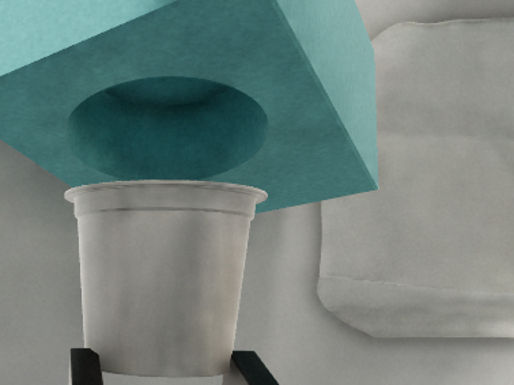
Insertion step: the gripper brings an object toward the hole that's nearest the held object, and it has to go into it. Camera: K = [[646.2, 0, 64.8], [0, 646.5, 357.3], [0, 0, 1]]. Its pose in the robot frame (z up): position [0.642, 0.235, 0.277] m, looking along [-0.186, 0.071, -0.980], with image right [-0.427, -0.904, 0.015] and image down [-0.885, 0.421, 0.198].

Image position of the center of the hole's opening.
(164, 137)

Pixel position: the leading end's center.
(163, 195)

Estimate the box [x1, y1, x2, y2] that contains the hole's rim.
[64, 76, 269, 182]

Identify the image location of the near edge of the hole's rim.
(166, 76)

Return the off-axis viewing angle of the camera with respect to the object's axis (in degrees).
82.3

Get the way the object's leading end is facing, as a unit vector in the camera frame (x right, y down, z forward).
[0.02, -0.99, -0.11]

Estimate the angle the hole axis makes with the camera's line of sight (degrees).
60.4

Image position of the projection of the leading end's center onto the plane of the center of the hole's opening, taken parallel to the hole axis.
(165, 123)

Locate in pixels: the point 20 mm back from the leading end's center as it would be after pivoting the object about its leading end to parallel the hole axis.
(160, 271)

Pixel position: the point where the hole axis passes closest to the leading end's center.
(161, 207)

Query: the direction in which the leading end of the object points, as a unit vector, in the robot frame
[0.89, -0.45, -0.09]

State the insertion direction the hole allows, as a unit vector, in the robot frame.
[0.81, -0.45, -0.37]

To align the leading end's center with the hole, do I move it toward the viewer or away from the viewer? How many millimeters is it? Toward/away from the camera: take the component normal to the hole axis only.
6.8 mm away

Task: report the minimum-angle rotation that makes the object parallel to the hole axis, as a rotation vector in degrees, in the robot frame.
[7, 15, -2]

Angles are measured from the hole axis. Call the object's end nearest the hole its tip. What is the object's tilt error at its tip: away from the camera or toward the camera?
The tip is off by 17.2° toward the camera.

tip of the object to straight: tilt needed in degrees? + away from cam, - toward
+17.2°

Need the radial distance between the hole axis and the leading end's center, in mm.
6.8
